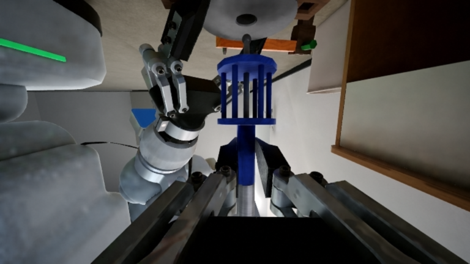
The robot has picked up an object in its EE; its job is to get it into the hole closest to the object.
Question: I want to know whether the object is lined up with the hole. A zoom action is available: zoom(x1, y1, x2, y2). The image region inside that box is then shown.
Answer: zoom(210, 0, 310, 100)
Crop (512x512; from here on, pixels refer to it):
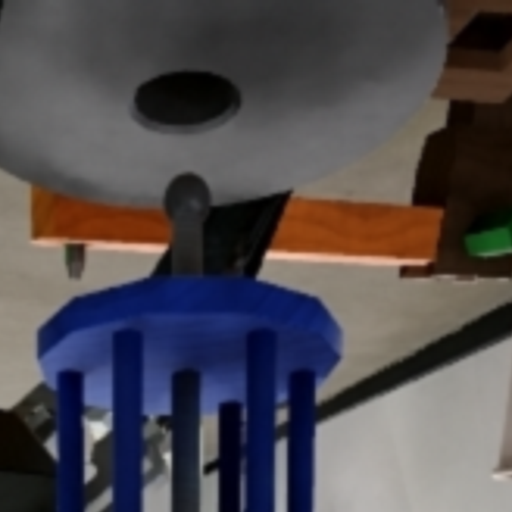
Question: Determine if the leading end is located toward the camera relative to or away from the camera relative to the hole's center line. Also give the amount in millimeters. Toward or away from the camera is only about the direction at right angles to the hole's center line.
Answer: Toward, 2 mm
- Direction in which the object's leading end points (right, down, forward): [0.00, -1.00, -0.06]
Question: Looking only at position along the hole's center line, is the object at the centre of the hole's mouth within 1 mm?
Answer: No
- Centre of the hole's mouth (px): [184, 104]
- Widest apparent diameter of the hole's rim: 106 px
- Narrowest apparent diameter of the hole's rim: 60 px
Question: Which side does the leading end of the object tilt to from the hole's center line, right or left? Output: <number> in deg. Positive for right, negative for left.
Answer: 0
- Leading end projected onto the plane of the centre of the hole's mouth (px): [187, 99]
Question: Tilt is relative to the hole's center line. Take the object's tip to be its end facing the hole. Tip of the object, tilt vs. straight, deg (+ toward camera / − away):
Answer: -7°
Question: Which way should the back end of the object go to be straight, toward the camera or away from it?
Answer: Away from the camera, by 7°.
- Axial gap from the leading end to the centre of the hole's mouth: 11 mm
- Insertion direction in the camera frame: [-0.01, -0.98, -0.18]
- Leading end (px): [187, 176]
